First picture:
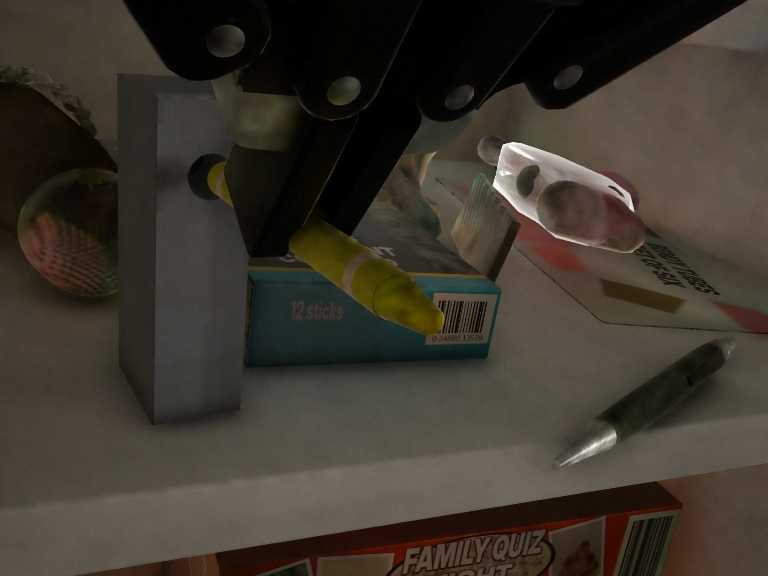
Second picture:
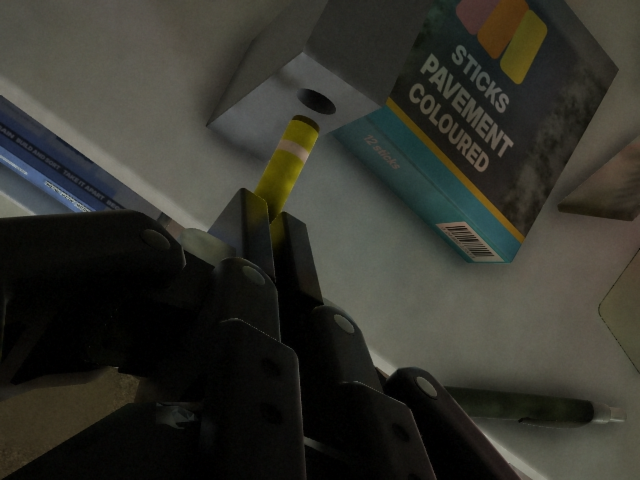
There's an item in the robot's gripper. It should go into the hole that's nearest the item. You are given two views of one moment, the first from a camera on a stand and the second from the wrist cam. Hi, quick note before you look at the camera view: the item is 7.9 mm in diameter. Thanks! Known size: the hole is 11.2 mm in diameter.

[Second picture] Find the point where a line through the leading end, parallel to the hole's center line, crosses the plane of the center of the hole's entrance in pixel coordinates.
x=318, y=99
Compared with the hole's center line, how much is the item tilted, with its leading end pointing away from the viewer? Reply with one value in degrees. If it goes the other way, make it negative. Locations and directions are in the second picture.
0
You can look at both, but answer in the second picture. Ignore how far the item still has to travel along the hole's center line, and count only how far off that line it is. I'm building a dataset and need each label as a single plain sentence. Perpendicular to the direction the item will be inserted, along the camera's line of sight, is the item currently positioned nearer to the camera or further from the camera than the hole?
It is positioned nearer to the camera.
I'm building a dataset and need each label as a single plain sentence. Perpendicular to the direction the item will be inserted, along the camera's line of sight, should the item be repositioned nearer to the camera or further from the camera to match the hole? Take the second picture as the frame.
It should be repositioned further from the camera.
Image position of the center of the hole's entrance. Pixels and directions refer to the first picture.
x=211, y=177
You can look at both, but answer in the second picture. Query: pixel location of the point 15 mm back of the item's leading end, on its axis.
x=281, y=173
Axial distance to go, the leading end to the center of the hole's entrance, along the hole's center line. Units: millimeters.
6.8 mm
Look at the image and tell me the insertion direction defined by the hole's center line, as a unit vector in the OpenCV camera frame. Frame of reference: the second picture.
[0.41, -0.88, 0.25]
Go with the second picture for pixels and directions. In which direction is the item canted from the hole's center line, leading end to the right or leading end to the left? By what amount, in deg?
0°
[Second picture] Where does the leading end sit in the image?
x=307, y=122
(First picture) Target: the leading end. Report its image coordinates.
x=221, y=176
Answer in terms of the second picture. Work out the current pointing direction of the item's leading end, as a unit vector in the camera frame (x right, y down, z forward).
[0.41, -0.88, 0.25]
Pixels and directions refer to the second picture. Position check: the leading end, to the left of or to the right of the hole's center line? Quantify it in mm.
Right, 0.4 mm
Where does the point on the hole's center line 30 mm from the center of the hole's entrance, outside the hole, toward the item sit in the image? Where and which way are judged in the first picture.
x=261, y=213
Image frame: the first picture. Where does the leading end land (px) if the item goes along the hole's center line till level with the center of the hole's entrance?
x=211, y=169
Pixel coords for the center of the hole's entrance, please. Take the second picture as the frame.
x=315, y=101
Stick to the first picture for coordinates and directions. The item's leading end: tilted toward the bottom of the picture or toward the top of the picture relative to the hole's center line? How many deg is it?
0°
